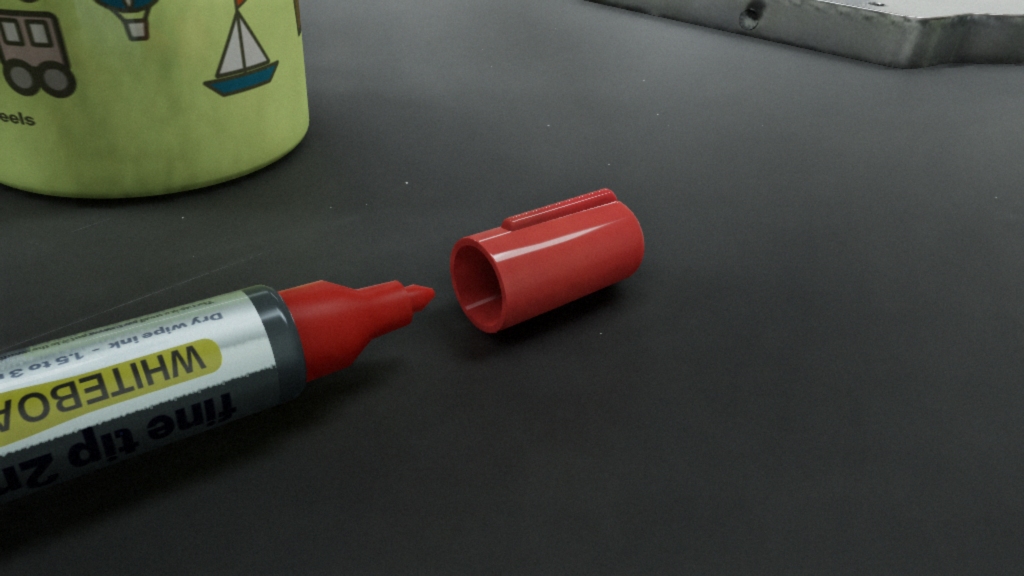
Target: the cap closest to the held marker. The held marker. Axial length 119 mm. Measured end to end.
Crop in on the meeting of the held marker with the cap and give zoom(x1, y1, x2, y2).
zoom(220, 130, 570, 480)
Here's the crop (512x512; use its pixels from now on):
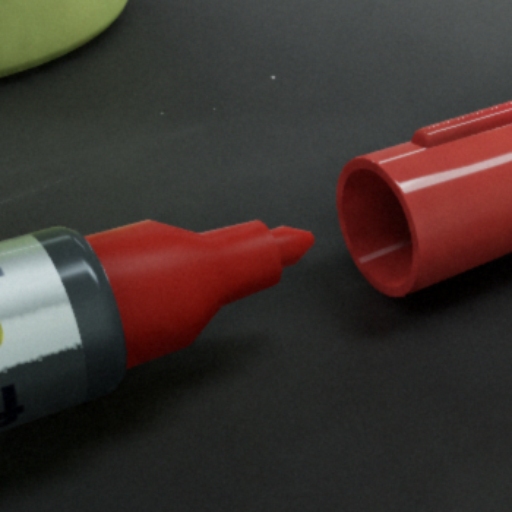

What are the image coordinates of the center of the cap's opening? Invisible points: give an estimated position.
x=375, y=228

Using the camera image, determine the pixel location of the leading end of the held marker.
x=313, y=237

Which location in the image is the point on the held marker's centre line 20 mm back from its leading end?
x=150, y=288

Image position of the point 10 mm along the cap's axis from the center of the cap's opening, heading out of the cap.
x=305, y=253

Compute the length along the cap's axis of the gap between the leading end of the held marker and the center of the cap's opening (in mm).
9.7

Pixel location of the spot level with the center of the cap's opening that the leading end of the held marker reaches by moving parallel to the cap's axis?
x=382, y=213

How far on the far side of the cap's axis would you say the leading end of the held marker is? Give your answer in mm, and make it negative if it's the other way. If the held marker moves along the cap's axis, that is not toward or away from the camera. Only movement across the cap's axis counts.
-2.7

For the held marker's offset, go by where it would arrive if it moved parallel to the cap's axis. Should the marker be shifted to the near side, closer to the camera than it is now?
No

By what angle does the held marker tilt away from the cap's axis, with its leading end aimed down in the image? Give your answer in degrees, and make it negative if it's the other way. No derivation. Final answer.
+1

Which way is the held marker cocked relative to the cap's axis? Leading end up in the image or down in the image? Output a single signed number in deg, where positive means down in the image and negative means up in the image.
+1

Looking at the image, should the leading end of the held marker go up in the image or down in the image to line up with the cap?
down

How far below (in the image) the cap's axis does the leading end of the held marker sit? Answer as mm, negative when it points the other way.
-1.4

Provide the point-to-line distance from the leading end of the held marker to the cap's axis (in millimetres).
3.1
